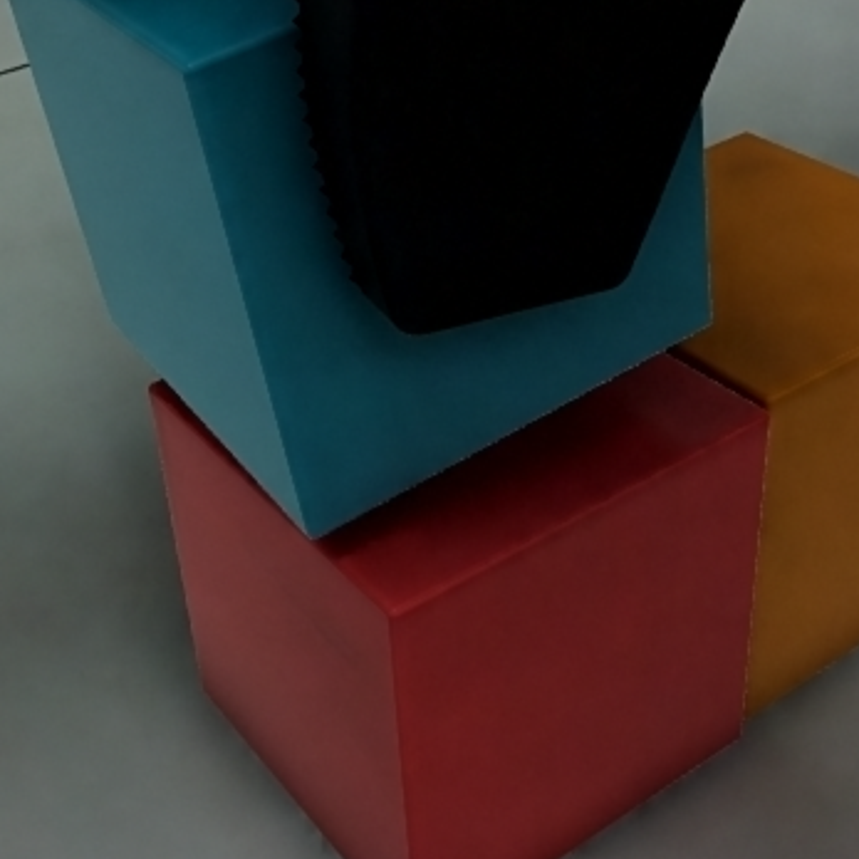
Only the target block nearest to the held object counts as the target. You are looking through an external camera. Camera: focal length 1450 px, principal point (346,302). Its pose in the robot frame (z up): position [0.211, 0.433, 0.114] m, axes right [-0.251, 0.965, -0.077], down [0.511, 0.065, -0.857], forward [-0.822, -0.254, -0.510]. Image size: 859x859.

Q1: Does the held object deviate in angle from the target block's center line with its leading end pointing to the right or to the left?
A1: right
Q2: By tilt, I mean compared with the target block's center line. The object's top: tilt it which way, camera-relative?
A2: Away from the camera.
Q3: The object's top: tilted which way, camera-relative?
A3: Toward the camera.
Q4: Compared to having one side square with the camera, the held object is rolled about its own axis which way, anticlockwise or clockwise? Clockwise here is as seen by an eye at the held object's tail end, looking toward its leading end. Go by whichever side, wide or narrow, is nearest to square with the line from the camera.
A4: anticlockwise
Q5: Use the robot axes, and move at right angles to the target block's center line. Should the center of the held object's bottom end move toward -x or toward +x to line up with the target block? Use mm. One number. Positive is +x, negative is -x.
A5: +3.7
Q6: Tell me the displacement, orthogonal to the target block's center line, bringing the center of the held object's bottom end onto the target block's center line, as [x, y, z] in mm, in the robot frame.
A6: [3.7, 5.4, 0.0]
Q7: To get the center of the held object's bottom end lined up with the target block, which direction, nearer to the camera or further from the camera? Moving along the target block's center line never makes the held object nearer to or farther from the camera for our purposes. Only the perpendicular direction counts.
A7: nearer
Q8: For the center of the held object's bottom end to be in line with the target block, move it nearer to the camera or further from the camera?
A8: nearer
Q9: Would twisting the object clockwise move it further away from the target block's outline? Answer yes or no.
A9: Yes
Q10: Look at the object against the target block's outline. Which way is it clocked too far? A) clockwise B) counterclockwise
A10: A
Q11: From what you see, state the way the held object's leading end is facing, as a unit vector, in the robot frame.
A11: [-0.08, 0.08, -0.99]
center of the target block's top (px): (445,396)
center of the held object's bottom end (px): (392,324)
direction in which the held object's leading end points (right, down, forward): [0.18, 0.82, 0.55]
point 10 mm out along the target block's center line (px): (440,300)
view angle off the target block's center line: 55°
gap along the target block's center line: 4.9 mm
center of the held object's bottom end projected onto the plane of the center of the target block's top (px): (395,369)
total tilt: 7°
